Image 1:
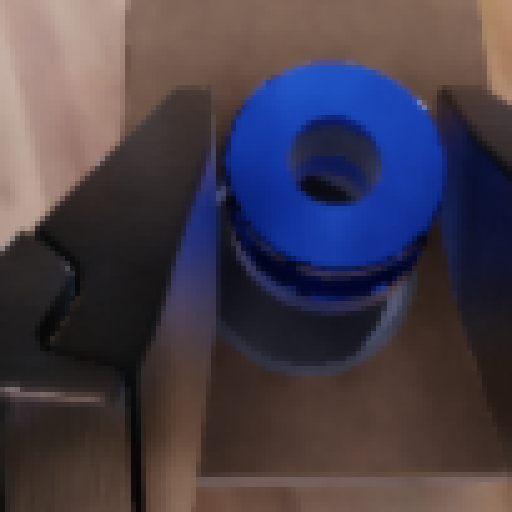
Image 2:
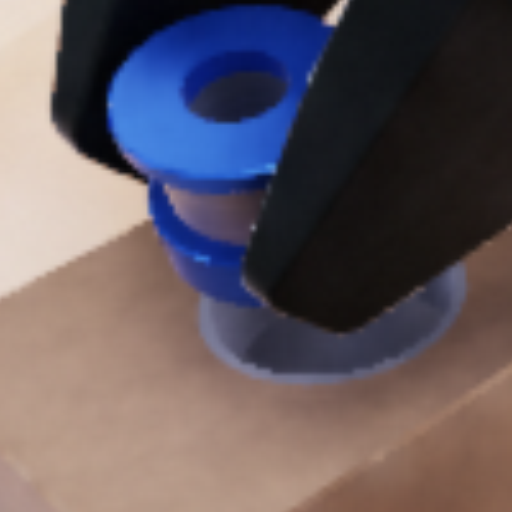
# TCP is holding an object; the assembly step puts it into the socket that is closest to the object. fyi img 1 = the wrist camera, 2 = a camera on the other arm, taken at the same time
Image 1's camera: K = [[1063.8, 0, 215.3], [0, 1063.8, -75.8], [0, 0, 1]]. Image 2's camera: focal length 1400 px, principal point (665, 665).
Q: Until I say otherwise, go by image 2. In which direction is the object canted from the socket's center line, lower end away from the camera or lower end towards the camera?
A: Away

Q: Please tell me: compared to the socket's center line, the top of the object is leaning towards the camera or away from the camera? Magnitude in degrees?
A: 7.9 degrees towards
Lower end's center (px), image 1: (326, 212)
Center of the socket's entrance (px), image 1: (303, 253)
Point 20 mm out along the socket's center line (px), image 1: (336, 205)
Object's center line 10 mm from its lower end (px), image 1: (332, 176)
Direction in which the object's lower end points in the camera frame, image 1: [0.03, 0.57, 0.82]
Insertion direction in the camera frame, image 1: [-0.08, 0.48, 0.87]
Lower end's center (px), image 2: (282, 223)
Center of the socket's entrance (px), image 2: (333, 294)
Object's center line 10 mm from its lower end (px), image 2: (249, 128)
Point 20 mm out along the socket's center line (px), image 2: (278, 90)
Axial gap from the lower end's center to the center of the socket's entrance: 8.2 mm
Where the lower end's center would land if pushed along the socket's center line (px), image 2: (304, 300)
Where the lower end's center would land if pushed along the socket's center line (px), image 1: (313, 231)

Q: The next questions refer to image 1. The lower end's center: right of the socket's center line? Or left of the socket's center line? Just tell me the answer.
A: Right

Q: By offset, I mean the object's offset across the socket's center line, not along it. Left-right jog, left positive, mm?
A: 1.2 mm

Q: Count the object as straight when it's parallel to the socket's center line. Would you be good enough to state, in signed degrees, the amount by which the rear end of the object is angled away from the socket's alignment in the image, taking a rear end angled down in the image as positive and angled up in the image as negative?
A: -5.4°

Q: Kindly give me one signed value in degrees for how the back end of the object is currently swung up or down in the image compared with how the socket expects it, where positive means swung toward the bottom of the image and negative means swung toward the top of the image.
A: -5.4°

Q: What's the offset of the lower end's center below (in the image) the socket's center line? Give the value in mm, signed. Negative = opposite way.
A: -2.3

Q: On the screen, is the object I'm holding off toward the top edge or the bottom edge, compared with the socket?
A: top
